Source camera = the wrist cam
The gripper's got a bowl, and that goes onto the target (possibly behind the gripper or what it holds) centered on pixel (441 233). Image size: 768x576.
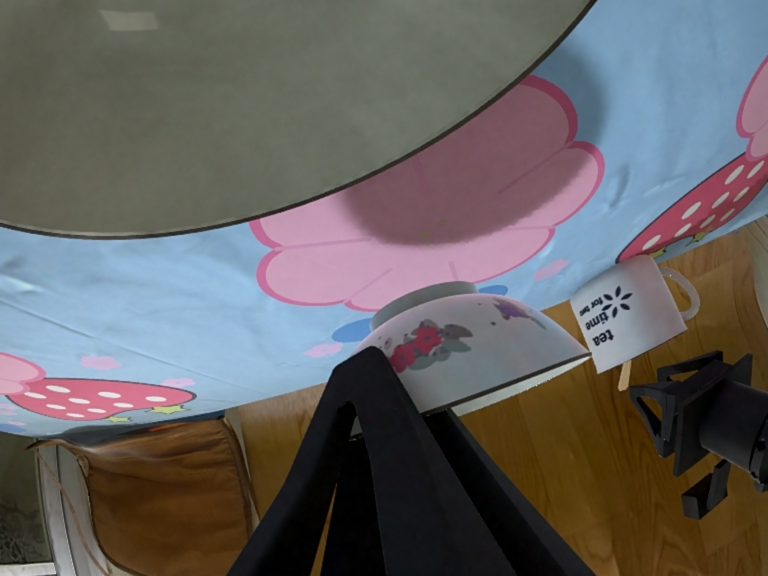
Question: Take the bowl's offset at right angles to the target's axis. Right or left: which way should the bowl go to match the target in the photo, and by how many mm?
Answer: Right, 16.0 mm

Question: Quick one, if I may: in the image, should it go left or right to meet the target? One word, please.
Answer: right

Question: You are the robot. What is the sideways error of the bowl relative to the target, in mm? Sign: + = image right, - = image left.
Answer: -16.0 mm

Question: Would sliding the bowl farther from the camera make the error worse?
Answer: No

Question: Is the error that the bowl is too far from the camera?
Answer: No
